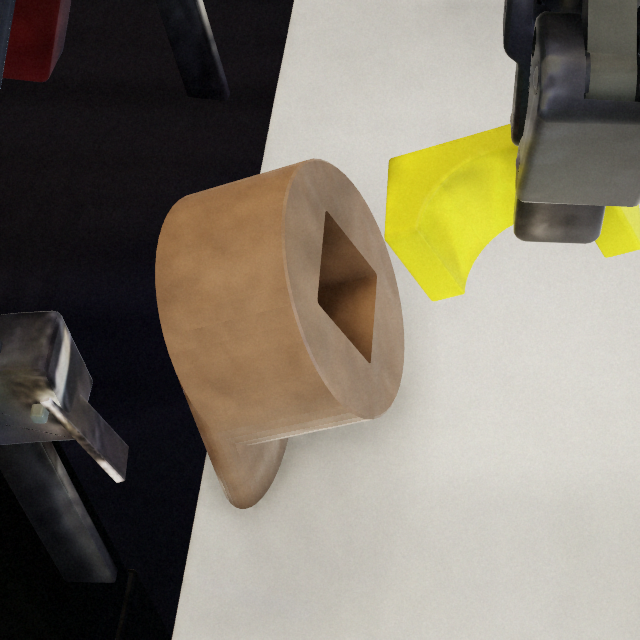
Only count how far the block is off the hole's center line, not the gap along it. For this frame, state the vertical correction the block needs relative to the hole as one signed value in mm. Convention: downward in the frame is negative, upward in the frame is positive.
-11 mm

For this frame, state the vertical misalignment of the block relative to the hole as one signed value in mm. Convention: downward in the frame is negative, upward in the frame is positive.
+11 mm

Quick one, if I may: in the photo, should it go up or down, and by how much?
Down, 11 mm

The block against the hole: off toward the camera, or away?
toward the camera

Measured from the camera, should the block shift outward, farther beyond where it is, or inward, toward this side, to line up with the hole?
Outward

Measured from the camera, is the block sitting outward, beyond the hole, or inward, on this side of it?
Inward
